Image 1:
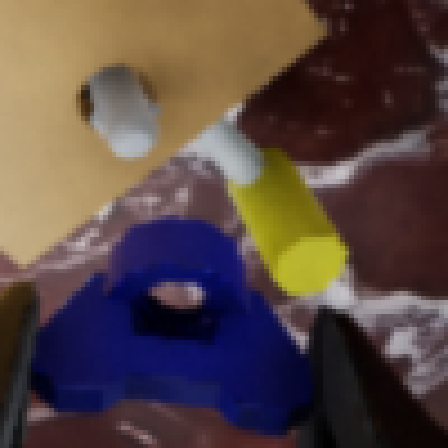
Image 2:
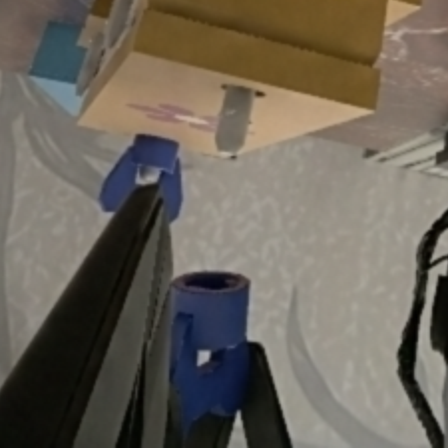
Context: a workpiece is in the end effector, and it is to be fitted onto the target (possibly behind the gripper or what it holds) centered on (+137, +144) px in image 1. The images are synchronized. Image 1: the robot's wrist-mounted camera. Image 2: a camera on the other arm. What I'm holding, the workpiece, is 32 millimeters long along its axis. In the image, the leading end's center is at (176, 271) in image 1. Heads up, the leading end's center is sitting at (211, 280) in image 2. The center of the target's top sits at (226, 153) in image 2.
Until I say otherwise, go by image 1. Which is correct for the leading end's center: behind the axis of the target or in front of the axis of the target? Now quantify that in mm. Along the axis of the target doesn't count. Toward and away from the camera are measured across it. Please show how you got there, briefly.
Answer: Image 1: leading end at (176, 271), target at (137, 144)
Image 2: leading end at (211, 280), target at (226, 153)
Let g be the gap along the axis, d the offset away from image 1's camera, and s the offset to the right in image 1
s ≈ -1.8 mm
In image 1 it looks 20.3 mm out along the axis: 0.58 g + 0.82 d + 0.01 s = 20.3
In image 2 it looks 29.4 mm out along the axis: 0.99 g - 0.09 d - 0.05 s = 29.4
Solving: g = 29.9 mm, d = 3.6 mm
So: behind, 3.6 mm

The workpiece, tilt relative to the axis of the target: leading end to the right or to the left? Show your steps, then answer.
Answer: Leading end at (176, 271)
30 mm back along its center line: (171, 404)
If it were straight, that would be at (231, 405)
The difference has a component of 54.9 px to the left
At about 7.54 px/mm, that's 54.9 / 7.54 = 7.3 mm
Its back end leans asin(7.3 / 30) = 14° that way, so its leading end points to the right
So: right

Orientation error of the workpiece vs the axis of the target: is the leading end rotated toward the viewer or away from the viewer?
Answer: away

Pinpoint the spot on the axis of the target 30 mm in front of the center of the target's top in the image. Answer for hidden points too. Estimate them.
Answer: (180, 249)

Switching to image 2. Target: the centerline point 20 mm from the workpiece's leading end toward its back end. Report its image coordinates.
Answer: (202, 373)

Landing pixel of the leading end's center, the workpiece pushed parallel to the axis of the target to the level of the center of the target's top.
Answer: (238, 155)

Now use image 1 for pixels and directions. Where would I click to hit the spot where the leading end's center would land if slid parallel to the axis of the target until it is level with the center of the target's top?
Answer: (133, 165)
